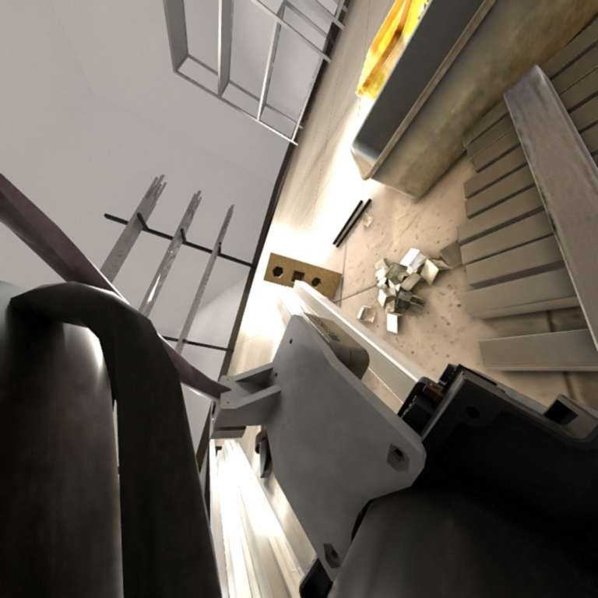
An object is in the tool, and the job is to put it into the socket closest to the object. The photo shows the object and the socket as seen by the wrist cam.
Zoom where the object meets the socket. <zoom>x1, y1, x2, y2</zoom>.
<zoom>240, 240, 340, 340</zoom>
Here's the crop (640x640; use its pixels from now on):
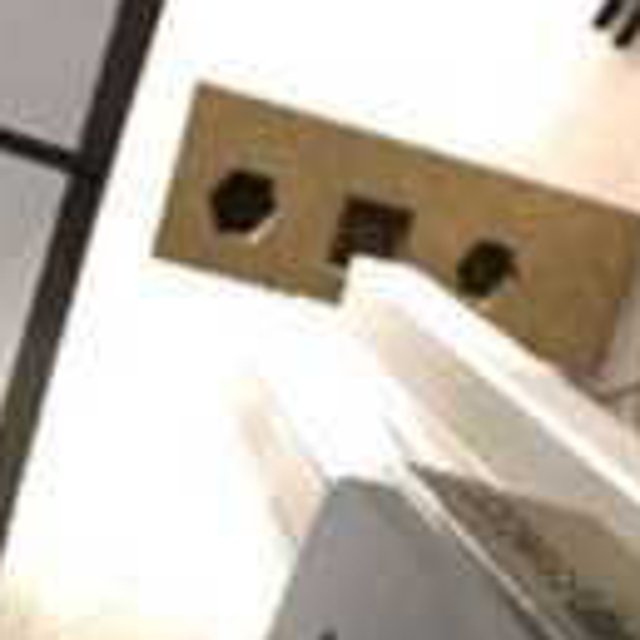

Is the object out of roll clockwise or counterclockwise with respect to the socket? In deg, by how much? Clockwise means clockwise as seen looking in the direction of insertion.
2 degrees counterclockwise

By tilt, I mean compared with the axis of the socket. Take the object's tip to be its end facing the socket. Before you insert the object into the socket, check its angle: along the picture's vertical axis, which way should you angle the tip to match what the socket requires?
Down

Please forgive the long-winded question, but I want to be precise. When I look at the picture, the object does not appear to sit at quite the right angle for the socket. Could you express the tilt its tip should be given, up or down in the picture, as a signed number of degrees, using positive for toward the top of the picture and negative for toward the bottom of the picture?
-4°

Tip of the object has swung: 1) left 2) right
1

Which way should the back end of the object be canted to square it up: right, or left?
It should be canted left.

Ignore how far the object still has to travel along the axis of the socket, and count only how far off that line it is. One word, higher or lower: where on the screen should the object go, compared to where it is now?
higher

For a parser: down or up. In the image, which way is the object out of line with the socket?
down

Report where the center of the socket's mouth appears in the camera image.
(370, 240)

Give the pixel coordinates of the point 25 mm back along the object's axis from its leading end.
(398, 316)

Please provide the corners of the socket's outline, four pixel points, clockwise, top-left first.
(346, 192), (416, 212), (393, 287), (324, 268)

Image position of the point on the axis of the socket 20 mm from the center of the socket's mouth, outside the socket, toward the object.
(384, 249)

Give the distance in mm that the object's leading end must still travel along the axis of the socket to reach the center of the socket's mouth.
Can't tell exactly at this size: probably 0 to 38 mm. A closer look would help.

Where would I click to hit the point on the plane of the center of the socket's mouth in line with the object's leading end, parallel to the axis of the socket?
(353, 279)

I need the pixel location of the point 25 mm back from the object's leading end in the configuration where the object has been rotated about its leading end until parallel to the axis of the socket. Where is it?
(394, 311)

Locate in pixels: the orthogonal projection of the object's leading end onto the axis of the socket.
(393, 254)
